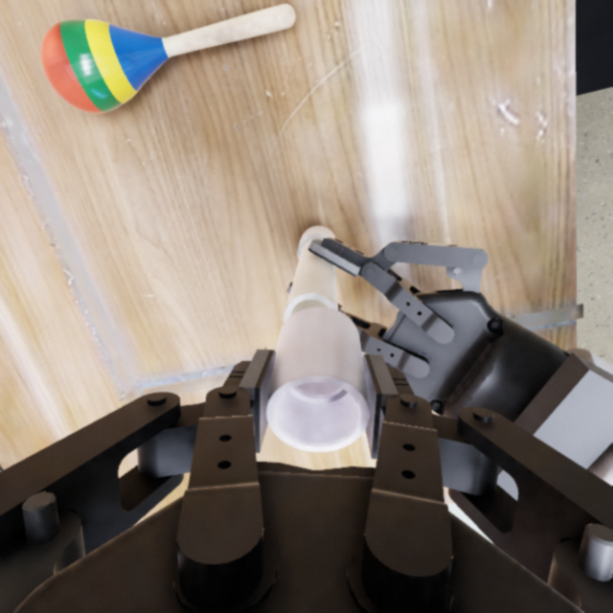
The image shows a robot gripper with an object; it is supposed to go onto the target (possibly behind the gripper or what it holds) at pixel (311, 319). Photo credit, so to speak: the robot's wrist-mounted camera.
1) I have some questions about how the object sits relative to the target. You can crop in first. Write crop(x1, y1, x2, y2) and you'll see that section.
crop(230, 260, 420, 450)
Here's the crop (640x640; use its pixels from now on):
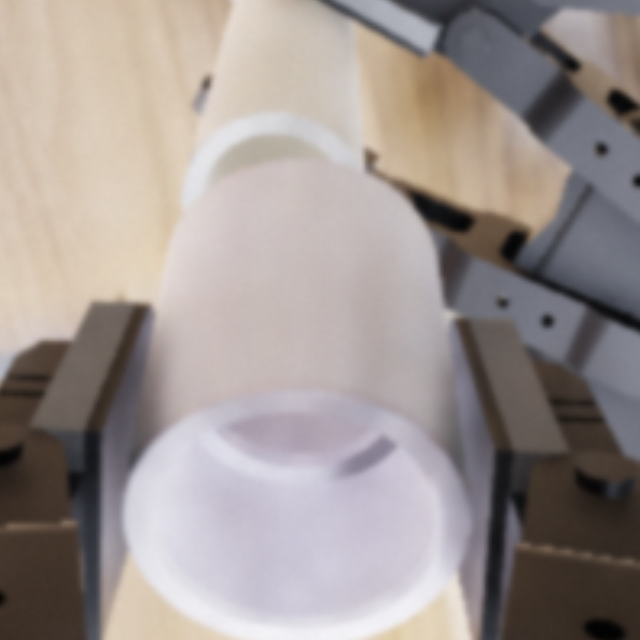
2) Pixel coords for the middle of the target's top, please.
(273, 201)
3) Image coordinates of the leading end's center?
(301, 274)
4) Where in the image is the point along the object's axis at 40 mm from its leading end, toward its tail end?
(296, 499)
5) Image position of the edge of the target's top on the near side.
(280, 113)
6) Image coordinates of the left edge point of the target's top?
(180, 194)
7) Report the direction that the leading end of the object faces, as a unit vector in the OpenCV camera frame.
[0.04, -0.49, 0.87]
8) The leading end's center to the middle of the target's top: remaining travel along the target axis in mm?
28 mm
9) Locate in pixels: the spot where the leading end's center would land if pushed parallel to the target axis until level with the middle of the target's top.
(305, 191)
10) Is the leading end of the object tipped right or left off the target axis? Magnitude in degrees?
left, 1°
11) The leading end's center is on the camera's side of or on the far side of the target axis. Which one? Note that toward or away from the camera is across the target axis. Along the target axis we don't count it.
camera's side
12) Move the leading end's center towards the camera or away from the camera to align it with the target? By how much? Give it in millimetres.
away, 2 mm
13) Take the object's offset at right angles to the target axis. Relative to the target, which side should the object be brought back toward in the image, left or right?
Left
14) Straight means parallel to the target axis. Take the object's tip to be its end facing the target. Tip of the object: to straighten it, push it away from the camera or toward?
Away
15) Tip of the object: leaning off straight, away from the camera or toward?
Toward
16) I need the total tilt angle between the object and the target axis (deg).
9°
